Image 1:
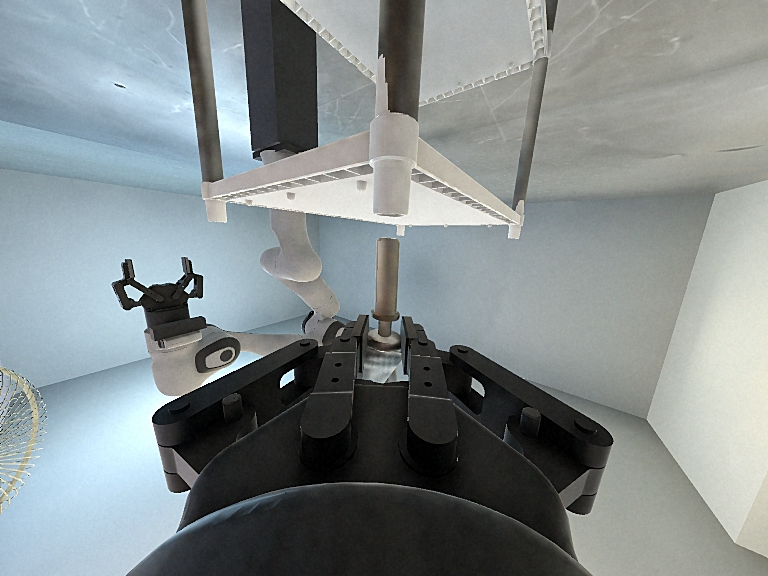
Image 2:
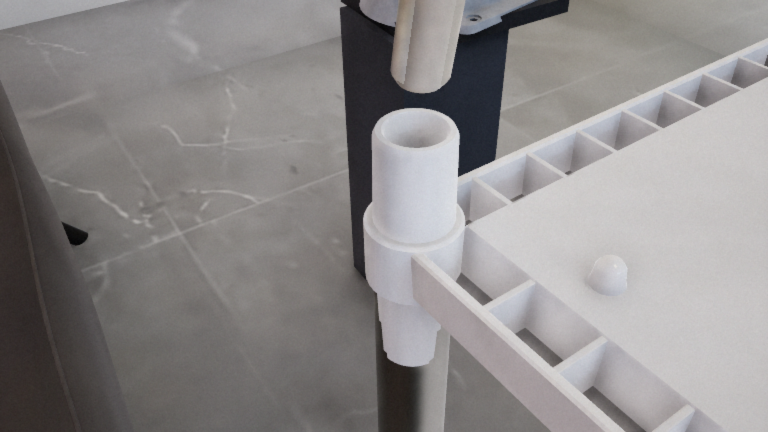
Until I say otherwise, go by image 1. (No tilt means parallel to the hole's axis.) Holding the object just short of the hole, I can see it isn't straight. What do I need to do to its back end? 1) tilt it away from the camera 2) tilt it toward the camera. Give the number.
2

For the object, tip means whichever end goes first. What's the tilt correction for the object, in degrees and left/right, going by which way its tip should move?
2° left

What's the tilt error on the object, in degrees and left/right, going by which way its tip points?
2° right

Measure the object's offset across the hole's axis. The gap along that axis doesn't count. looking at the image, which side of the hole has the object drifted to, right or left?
left

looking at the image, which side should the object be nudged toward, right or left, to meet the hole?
right

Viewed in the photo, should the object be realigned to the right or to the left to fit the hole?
Right
